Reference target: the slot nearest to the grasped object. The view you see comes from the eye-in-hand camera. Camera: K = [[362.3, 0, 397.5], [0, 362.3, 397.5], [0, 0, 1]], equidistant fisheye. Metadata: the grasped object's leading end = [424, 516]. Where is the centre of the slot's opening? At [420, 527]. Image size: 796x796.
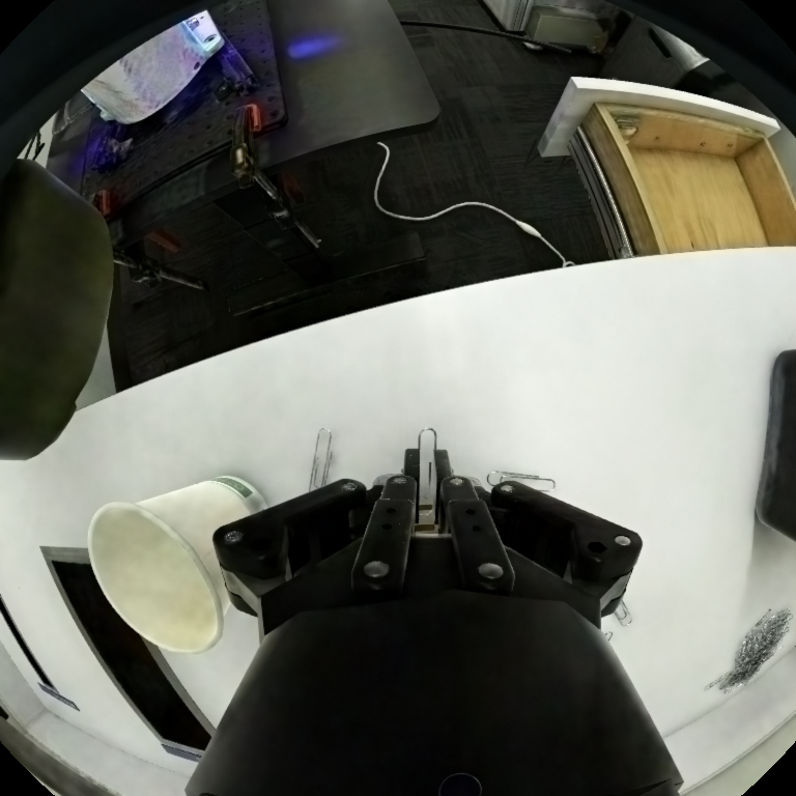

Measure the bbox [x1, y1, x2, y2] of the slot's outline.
[406, 523, 435, 531]

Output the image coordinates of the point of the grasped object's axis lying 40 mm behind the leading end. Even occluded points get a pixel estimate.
[426, 445]

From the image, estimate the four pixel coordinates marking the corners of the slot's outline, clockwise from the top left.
[406, 525], [434, 523], [435, 530], [406, 531]

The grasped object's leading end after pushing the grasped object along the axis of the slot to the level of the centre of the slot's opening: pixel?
[424, 527]

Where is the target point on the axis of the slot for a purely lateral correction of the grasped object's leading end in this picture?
[420, 517]

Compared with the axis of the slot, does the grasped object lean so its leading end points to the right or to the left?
left

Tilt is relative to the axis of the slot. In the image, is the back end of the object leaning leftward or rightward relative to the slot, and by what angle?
Rightward, 4°

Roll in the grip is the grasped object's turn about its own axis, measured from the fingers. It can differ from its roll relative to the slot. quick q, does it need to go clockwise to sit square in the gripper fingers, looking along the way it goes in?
yes

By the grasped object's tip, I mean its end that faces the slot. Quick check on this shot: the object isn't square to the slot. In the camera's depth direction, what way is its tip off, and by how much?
Toward the camera, 6°
